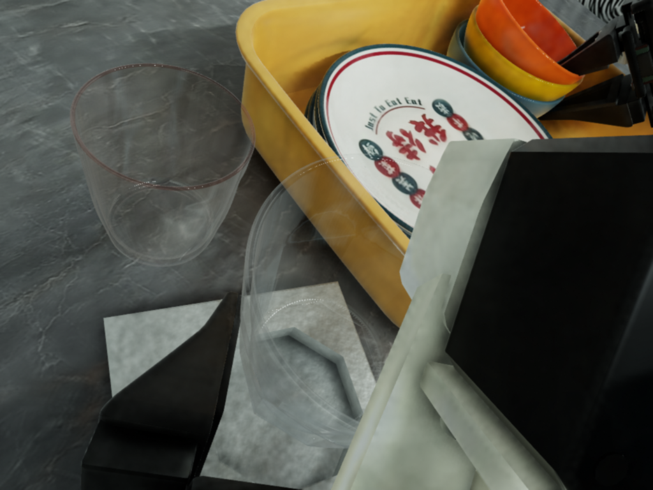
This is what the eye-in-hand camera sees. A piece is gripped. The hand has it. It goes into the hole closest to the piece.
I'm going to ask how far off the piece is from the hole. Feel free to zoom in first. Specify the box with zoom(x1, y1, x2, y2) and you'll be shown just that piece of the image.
zoom(110, 130, 470, 490)
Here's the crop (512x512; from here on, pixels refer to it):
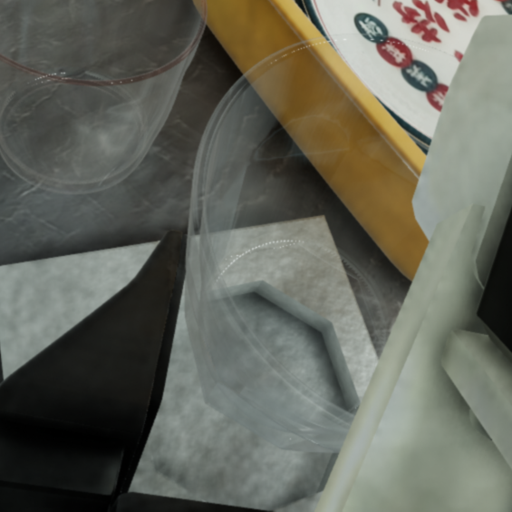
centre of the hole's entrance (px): [252, 388]
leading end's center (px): [288, 336]
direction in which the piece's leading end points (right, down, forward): [-0.29, 0.49, 0.82]
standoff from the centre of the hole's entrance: 10 mm
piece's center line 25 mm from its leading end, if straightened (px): [316, 306]
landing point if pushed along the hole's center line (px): [277, 347]

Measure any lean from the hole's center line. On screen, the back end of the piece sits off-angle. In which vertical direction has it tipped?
Down

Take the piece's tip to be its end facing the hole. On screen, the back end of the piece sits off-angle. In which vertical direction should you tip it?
Up

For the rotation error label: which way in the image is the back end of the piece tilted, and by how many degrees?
Left, 2°

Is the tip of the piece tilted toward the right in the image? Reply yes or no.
yes

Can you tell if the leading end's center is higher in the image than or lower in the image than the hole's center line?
higher

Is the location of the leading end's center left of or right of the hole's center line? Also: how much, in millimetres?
8 mm right

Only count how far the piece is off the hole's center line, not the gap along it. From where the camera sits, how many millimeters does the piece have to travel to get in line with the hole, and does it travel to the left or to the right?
8 mm, to the left
